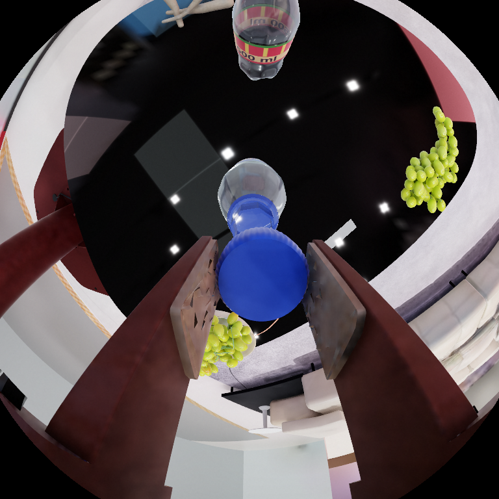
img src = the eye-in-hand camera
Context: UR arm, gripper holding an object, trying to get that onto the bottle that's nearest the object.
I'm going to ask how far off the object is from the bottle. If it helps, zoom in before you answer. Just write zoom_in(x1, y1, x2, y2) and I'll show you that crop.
zoom_in(170, 180, 350, 360)
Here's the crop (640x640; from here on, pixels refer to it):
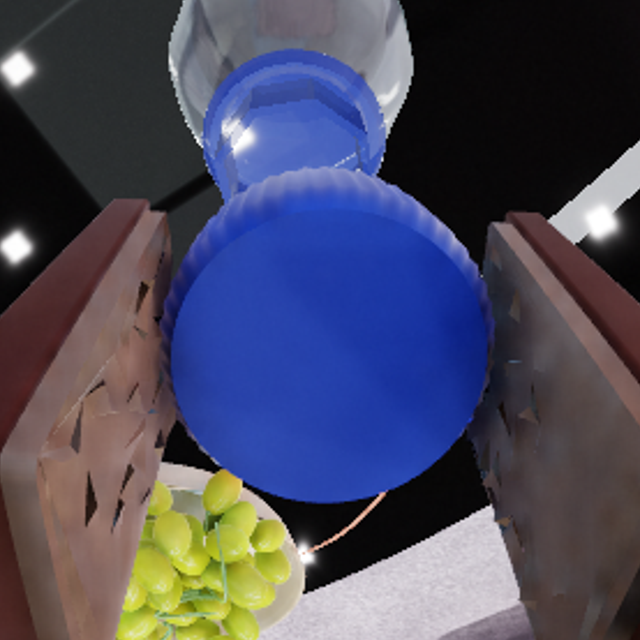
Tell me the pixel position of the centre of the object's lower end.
[321, 310]
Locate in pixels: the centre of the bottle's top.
[295, 176]
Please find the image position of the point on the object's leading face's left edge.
[179, 318]
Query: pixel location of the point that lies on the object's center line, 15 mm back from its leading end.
[330, 363]
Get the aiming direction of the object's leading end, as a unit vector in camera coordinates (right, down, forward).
[0.01, -0.22, 0.98]
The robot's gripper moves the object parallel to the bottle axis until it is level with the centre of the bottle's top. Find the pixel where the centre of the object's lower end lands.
[310, 176]
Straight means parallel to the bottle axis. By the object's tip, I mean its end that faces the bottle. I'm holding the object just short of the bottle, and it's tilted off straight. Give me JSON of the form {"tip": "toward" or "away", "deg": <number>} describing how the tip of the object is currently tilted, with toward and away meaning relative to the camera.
{"tip": "away", "deg": 15}
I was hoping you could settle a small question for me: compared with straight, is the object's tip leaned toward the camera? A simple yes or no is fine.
No
